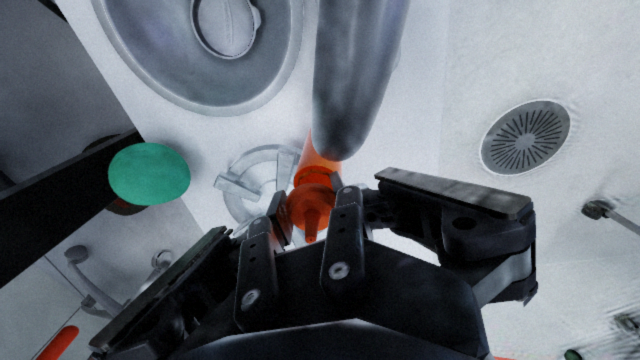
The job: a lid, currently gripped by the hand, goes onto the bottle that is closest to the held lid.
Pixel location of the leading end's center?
[312, 204]
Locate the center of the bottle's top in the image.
[316, 188]
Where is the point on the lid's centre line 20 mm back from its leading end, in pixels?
[313, 225]
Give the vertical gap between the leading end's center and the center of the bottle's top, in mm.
13.7
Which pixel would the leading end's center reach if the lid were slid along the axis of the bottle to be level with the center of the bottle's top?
[313, 192]
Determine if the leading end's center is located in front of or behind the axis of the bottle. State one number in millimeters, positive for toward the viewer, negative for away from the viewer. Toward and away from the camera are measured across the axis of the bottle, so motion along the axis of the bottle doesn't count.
-3.1
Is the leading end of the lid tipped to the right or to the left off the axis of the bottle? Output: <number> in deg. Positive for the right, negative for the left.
-5
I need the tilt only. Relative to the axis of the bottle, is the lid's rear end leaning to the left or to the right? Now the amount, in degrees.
5° right
